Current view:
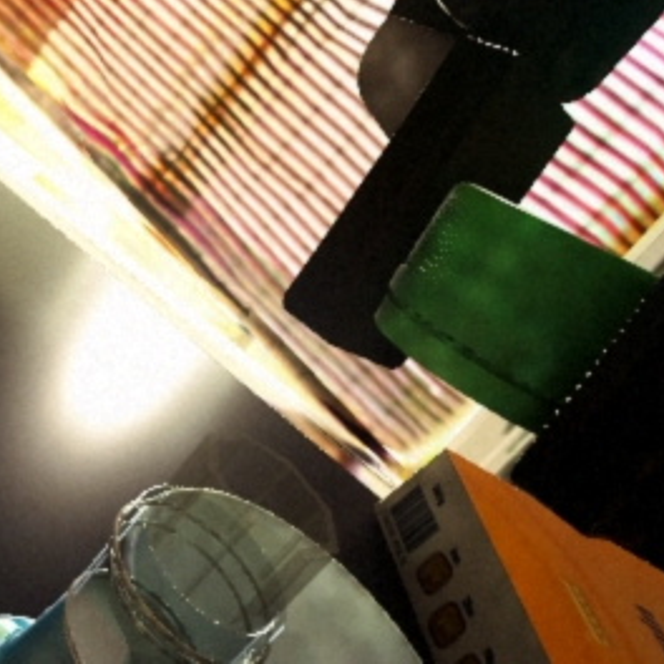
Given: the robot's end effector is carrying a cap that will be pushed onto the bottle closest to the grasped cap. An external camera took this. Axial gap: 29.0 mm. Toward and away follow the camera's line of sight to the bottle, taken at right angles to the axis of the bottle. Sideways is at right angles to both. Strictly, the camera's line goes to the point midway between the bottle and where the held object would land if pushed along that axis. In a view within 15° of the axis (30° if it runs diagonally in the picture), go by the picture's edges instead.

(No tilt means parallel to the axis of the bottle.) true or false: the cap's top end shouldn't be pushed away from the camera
true
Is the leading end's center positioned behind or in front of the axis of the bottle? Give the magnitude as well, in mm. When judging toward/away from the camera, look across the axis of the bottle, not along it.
2.3 mm in front
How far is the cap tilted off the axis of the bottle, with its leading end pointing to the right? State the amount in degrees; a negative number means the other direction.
9
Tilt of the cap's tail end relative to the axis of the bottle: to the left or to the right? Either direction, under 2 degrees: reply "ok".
Left
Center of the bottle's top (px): (271, 490)
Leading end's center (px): (478, 379)
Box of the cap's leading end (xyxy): [372, 315, 596, 455]
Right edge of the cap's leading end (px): (597, 451)
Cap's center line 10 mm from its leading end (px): (529, 303)
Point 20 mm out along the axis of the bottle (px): (370, 380)
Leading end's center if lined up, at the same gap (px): (419, 325)
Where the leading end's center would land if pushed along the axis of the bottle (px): (317, 547)
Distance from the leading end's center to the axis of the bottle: 8.5 mm
